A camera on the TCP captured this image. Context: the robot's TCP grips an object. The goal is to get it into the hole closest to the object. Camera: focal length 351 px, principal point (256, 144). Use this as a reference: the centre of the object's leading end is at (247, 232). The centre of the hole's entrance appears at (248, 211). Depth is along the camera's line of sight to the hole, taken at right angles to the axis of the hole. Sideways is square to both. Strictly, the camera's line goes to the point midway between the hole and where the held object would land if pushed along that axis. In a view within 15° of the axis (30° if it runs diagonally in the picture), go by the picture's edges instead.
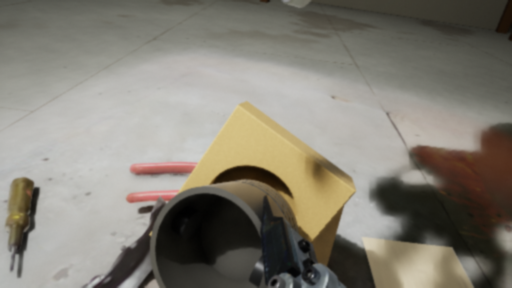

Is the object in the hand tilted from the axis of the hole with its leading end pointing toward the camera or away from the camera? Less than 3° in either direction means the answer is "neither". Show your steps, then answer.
Leading end at (247, 232)
50 mm back along its center line: (206, 254)
If it were straight, that would be at (226, 281)
The difference has a component of 12.3 px toward the camera
At about 1.96 px/mm, that's 12.3 / 1.96 = 6.3 mm
Its back end leans asin(6.3 / 50) = 7° that way, so its leading end points away from the camera
=> Away

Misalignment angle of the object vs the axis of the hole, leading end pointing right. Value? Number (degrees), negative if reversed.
+15

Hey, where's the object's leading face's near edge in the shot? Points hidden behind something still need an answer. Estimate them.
(271, 186)

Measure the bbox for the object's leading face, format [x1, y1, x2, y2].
[201, 179, 299, 285]

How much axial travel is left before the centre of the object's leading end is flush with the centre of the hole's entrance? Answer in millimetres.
25.9 mm

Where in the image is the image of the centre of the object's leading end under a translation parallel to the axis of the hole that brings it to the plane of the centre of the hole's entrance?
(255, 214)
